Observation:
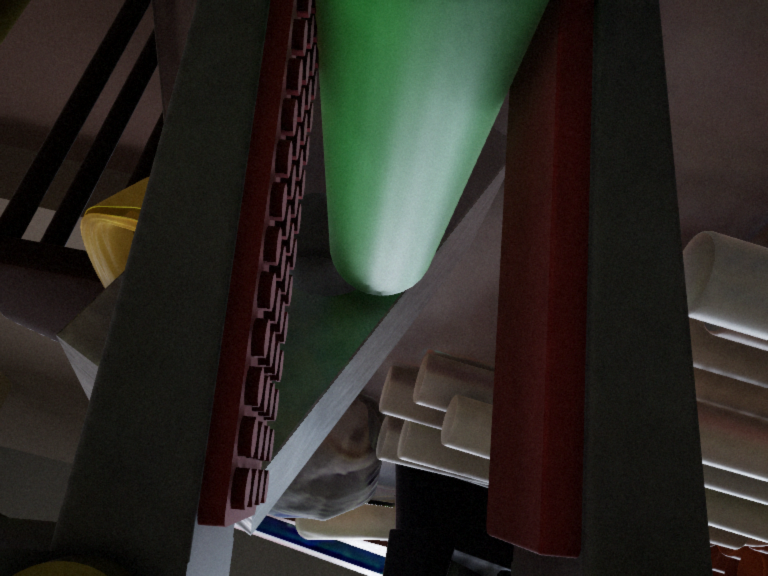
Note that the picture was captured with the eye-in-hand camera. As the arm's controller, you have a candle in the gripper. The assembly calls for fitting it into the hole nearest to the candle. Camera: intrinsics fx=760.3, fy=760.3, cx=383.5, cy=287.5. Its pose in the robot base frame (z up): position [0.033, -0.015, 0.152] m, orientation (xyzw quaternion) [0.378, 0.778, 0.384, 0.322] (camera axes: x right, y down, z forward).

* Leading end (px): (381, 246)
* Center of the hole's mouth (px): (324, 242)
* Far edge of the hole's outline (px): (337, 194)
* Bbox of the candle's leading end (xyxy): [329, 196, 433, 296]
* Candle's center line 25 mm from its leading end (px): (388, 210)
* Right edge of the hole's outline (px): (383, 256)
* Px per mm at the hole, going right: 4.5
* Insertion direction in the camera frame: [-0.16, 0.47, 0.87]
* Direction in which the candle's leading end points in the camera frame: [-0.05, 0.22, 0.97]
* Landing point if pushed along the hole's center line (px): (379, 253)
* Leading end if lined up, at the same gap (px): (325, 234)
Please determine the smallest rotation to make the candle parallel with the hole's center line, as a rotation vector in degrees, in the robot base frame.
[6, -16, -3]
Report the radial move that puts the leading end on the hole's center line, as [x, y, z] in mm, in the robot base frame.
[4.6, -11.5, 1.0]
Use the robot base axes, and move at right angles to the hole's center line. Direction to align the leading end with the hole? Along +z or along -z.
+z
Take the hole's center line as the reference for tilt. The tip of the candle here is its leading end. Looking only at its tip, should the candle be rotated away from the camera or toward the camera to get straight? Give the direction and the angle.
Toward the camera, 17°
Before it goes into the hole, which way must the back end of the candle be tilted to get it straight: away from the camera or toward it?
The back end must be tilted 17° away from the camera.
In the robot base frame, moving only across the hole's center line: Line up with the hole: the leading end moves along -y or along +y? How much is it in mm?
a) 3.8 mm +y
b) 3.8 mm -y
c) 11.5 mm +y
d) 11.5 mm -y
d
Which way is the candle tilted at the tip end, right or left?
Right
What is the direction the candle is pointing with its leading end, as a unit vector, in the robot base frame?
[0.87, 0.39, -0.29]
